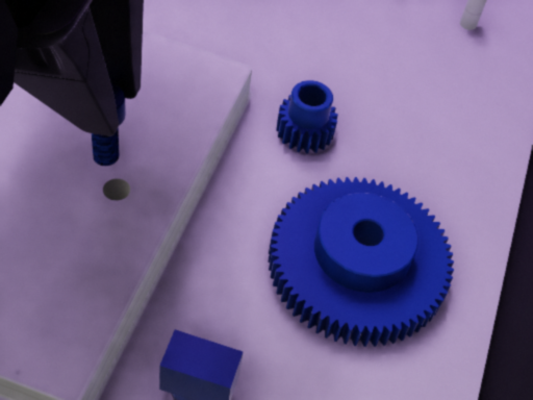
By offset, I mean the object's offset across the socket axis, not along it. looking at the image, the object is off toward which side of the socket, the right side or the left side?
the left side
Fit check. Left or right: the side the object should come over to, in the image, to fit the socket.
Right
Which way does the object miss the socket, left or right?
left
